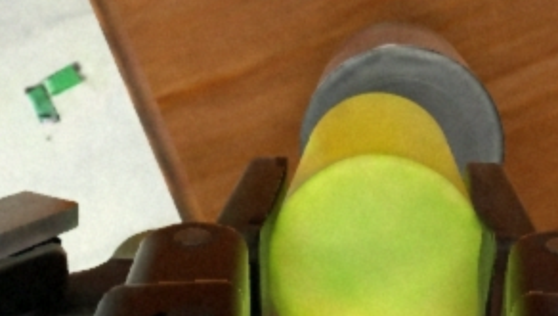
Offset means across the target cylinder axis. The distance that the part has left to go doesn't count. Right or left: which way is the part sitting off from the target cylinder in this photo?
left

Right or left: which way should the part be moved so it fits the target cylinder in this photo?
right

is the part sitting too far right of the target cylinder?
no

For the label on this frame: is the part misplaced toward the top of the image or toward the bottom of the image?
Bottom
